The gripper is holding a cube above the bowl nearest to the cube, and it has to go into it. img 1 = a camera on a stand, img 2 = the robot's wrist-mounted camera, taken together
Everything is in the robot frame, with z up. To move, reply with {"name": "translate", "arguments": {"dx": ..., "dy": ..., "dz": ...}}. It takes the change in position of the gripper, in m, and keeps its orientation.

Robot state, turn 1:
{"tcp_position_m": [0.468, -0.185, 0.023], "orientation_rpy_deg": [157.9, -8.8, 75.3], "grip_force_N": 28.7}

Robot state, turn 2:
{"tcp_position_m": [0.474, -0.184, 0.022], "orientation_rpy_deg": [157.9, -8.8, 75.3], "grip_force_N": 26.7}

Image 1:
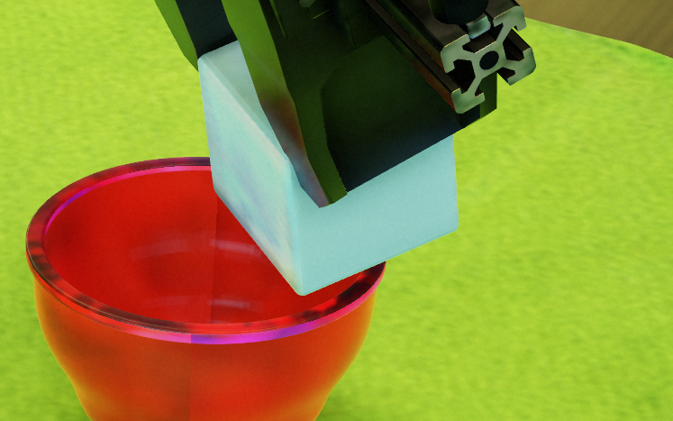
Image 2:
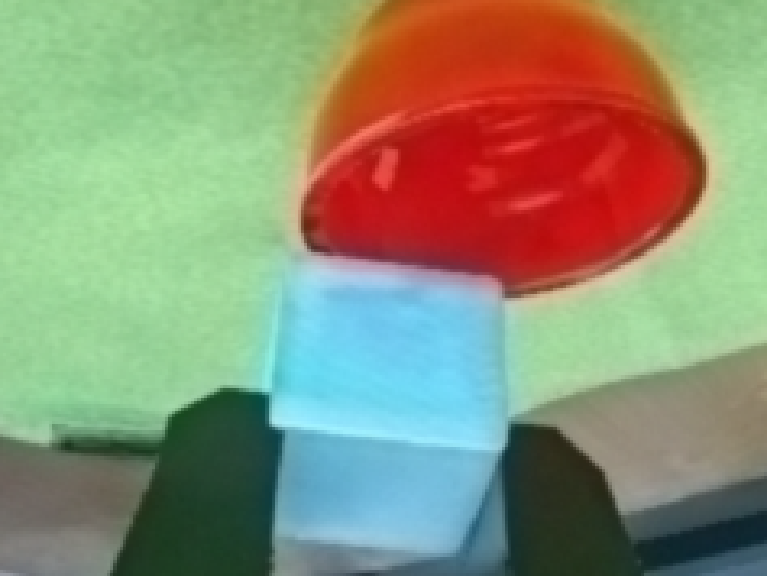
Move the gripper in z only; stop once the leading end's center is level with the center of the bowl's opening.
{"name": "translate", "arguments": {"dx": 0.000, "dy": 0.000, "dz": -0.009}}
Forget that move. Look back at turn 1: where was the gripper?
[0.468, -0.185, 0.023]
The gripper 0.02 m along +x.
{"name": "translate", "arguments": {"dx": 0.020, "dy": 0.000, "dz": 0.000}}
